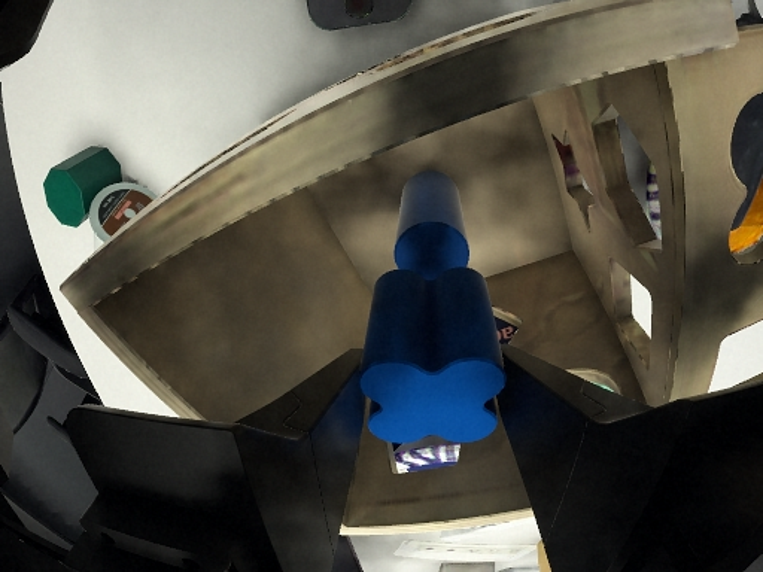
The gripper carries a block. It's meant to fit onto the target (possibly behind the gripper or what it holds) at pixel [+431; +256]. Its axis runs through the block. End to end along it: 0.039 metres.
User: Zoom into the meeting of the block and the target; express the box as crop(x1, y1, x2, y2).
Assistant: crop(280, 190, 580, 490)
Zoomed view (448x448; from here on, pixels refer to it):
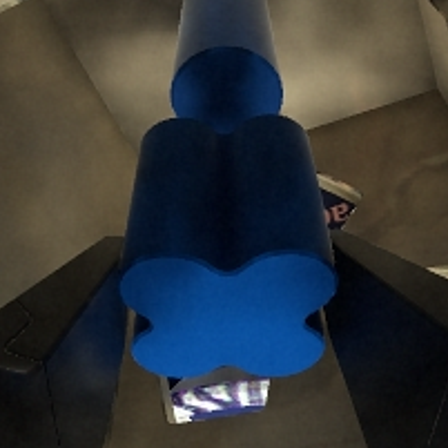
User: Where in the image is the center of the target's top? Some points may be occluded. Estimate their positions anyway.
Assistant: [226, 98]
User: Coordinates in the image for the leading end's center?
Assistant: [225, 183]
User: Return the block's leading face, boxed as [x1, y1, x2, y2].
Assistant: [135, 111, 311, 242]
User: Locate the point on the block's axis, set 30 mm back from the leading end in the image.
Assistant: [227, 285]
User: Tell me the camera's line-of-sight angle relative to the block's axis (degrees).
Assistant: 39.3°
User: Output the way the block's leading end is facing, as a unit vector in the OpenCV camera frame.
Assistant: [0.09, -0.58, 0.81]
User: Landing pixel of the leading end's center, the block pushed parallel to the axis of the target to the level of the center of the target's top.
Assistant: [225, 118]
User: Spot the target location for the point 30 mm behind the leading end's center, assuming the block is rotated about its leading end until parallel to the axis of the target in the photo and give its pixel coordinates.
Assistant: [225, 287]
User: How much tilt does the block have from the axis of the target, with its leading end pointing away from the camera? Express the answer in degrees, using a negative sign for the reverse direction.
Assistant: 1.1
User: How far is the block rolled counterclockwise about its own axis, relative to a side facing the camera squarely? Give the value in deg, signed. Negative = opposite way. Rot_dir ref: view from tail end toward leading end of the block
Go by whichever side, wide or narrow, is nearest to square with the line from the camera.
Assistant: 0.1
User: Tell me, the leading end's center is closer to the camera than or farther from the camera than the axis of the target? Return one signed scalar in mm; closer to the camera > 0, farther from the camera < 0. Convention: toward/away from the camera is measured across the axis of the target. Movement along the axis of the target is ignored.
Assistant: -6
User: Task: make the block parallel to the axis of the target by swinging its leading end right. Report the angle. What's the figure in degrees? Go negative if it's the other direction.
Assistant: 0.8
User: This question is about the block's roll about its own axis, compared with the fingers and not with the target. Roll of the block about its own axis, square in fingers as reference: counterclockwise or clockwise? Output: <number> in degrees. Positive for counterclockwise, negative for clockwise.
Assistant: 3.2
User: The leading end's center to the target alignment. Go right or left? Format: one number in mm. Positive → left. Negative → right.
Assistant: 0
